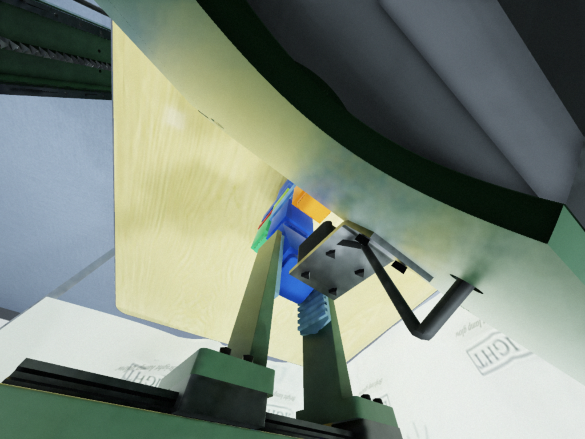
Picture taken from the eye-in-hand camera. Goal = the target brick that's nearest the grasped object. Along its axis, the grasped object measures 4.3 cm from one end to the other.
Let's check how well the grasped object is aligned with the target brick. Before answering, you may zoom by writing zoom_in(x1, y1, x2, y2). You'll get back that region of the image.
zoom_in(200, 200, 330, 330)
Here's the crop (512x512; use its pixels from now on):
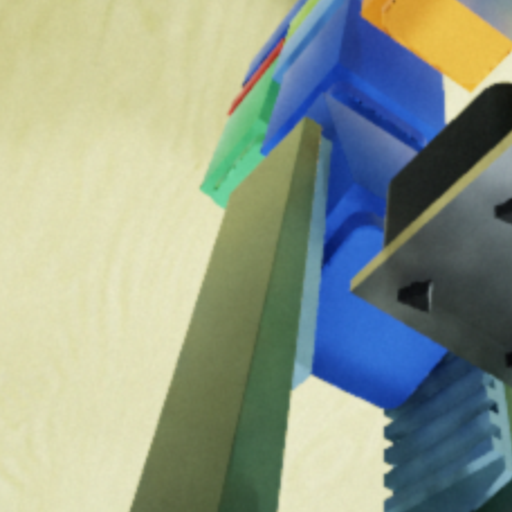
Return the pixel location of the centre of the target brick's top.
[350, 157]
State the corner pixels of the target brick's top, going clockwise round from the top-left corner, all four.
[338, 85], [433, 151], [361, 222], [269, 163]
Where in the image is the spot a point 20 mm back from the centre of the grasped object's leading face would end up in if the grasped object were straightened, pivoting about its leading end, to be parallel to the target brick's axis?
[329, 257]
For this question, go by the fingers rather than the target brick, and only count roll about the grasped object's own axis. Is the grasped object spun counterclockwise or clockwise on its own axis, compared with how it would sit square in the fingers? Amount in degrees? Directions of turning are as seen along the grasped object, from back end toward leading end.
counterclockwise, 0.5 deg
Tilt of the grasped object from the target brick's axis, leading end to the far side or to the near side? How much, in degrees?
far side, 11.1 deg
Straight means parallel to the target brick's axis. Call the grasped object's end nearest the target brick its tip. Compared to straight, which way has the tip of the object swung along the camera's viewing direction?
Away from the camera
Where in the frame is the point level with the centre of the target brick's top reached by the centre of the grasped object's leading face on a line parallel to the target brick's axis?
[345, 142]
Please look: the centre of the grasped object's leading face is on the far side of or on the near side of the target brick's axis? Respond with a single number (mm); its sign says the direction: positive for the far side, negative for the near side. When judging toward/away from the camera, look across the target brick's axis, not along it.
-3.9
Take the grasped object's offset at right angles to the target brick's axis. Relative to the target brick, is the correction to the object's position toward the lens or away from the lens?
Away from the lens
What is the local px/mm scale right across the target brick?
4.3
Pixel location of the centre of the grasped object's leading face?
[338, 190]
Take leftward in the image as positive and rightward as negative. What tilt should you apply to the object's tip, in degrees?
-12.5°
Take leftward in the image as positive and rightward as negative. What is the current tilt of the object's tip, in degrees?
12.5°
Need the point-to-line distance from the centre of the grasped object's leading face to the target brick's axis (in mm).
4.2 mm
